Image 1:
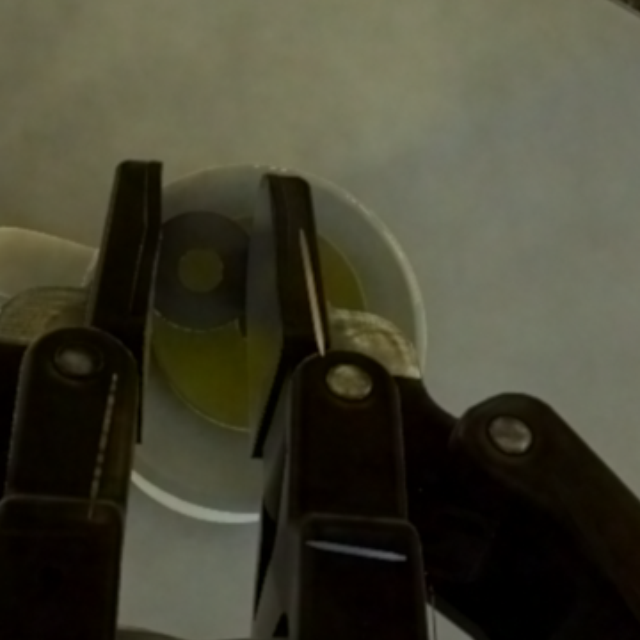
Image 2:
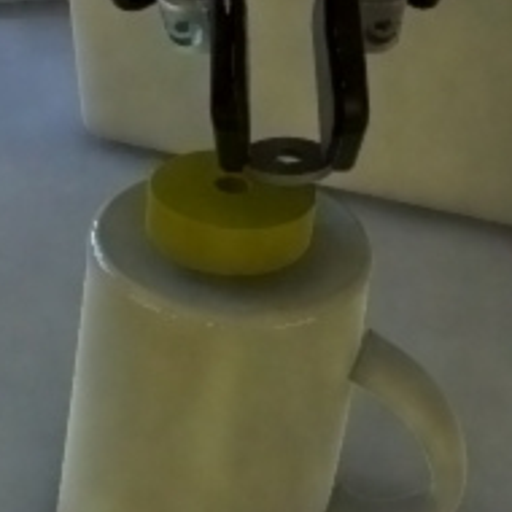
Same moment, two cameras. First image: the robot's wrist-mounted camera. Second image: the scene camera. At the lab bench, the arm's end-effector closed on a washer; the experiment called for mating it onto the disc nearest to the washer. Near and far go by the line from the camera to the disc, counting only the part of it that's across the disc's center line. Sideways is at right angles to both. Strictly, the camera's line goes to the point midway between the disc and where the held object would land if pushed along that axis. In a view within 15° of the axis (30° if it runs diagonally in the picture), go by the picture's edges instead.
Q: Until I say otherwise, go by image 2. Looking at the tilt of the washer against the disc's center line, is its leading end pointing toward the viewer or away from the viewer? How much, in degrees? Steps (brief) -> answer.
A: Leading end at (286,164)
10 mm back along its center line: (287,116)
If it were straight, that would be at (291,117)
The difference has a component of 0.4 px away from the viewer
At about 1.92 px/mm, that's 0.4 / 1.92 = 0.2 mm
Its top leans asin(0.2 / 10) = 1° that way, so its leading end points toward the viewer
Answer: 1° toward
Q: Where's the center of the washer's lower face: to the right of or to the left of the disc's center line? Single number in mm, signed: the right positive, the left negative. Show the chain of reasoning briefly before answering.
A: Leading end at (286,164), disc at (232,184)
Gap along the axis ≈ 8.3 mm
Pushed straight on, it lands at (282,201)
Its miss has a component of 50.9 px to the right
Scale that way ≈ 4.77 px/mm
Offset = 50.9 / 4.77 = 10.7 mm
Answer: +10.7
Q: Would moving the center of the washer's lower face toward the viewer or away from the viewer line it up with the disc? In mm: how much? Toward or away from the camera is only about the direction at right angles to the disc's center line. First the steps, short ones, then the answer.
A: Leading end at (286,164), disc at (232,184)
Gap along the axis ≈ 8.3 mm
Pushed straight on, it lands at (282,201)
Its miss has a component of 12.1 px toward the viewer
Scale that way ≈ 2.27 px/mm
Offset = 12.1 / 2.27 = 5.3 mm
Answer: 5.3 mm away
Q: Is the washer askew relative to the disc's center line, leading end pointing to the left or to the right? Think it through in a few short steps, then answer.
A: Leading end at (286,164)
10 mm back along its center line: (287,116)
If it were straight, that would be at (291,117)
The difference has a component of 4.3 px to the left
At about 5.12 px/mm, that's 4.3 / 5.12 = 0.8 mm
Its top leans asin(0.8 / 10) = 5° that way, so its leading end points to the right
Answer: Right
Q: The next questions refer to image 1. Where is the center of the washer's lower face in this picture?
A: (199,272)
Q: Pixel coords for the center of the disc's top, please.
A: (260,320)
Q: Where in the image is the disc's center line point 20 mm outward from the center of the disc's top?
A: (267,301)
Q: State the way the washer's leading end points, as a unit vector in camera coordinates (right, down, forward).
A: [0.02, 0.21, 0.98]
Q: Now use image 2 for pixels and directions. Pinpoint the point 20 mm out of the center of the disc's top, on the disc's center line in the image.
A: (239,94)
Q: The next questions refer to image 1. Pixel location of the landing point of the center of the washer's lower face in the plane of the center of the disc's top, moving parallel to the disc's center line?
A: (200,281)
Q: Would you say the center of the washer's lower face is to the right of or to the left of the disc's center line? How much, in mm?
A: 9.8 mm left
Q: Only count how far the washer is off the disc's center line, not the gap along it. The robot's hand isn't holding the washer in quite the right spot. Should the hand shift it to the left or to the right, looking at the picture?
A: It should shift it to the right.
